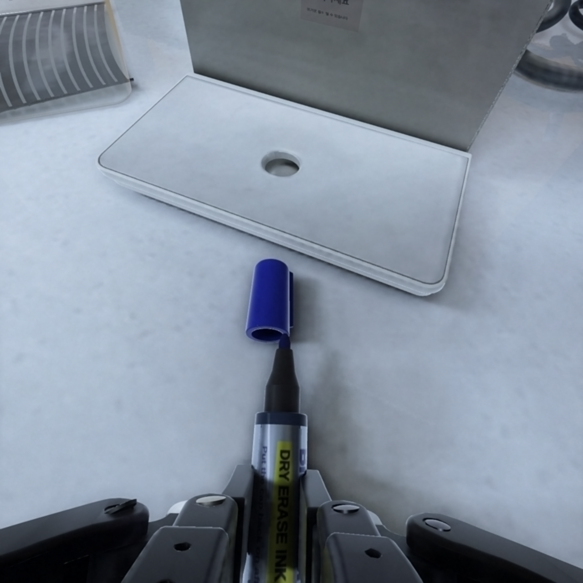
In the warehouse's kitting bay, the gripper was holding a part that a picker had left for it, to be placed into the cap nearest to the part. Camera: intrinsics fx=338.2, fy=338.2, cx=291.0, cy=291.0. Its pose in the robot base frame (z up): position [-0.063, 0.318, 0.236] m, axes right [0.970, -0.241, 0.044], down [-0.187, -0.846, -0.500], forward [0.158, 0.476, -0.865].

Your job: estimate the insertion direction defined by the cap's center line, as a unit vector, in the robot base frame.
[0.27, 0.96, 0.00]
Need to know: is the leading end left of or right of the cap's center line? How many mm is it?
right, 7.2 mm
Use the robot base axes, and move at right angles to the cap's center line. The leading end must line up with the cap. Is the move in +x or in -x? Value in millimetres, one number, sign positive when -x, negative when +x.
+7.1
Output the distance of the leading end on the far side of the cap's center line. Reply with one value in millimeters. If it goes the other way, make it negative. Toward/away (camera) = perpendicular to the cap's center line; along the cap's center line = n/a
-9.4
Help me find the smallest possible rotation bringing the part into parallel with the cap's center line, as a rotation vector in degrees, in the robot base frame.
[-5, 1, 0]
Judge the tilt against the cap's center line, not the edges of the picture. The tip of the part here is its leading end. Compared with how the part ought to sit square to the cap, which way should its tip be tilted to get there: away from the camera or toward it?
Away from the camera
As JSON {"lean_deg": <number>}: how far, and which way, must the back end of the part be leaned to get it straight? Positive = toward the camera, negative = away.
{"lean_deg": 5}
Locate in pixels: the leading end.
(285, 333)
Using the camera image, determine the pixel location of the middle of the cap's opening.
(267, 334)
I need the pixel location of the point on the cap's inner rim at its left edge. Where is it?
(251, 334)
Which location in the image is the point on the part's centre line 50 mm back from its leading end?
(278, 476)
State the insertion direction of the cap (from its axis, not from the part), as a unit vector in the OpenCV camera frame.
[0.03, -0.87, 0.50]
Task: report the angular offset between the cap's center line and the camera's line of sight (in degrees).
67°
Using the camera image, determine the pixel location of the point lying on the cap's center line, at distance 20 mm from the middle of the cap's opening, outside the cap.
(264, 382)
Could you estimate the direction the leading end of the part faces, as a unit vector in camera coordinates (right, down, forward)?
[0.04, -0.91, 0.42]
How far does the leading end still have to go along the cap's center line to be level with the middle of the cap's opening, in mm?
2.8 mm
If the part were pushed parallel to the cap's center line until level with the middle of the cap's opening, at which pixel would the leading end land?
(285, 326)
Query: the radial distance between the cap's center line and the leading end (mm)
11.8 mm
